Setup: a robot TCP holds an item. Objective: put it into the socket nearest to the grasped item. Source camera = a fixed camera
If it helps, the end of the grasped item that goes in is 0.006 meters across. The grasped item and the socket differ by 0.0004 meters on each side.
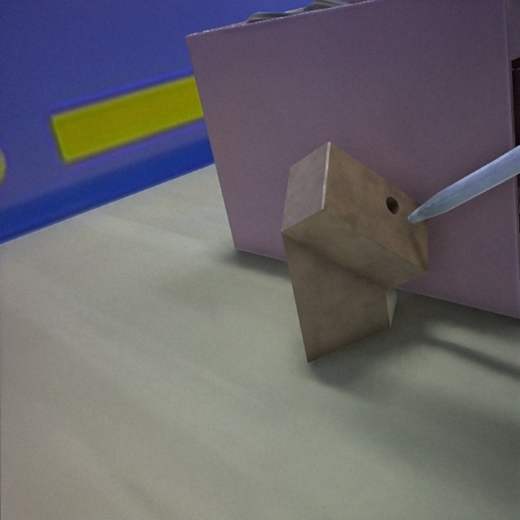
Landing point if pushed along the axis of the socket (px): (404, 222)
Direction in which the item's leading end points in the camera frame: [-0.43, 0.31, 0.85]
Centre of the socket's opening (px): (392, 205)
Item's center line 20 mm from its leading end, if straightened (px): (461, 195)

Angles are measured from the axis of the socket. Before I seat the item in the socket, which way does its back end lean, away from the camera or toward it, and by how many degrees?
Toward the camera, by 12 degrees.

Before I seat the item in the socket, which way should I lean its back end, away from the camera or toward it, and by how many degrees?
Away from the camera, by 12 degrees.

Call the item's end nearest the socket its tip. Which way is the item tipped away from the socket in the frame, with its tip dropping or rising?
dropping

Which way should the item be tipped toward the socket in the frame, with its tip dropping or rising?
rising
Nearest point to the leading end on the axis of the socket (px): (399, 202)

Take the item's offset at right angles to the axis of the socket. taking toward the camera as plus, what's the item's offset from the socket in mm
-2.1 mm

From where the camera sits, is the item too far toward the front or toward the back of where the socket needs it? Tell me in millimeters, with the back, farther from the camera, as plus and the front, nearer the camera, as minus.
+2.1 mm
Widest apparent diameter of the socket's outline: 20 px
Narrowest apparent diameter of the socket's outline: 11 px
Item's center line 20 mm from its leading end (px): (452, 195)
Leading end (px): (411, 219)

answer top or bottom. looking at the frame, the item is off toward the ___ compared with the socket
bottom
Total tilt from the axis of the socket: 13°
